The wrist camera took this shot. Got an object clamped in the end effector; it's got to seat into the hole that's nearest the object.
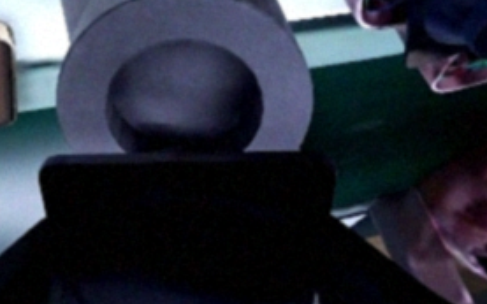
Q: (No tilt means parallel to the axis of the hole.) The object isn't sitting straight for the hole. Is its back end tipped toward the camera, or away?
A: Away
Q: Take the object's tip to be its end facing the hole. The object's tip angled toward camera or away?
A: toward
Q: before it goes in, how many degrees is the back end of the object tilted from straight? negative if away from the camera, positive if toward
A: -4°
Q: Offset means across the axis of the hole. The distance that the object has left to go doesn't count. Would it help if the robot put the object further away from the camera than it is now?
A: No
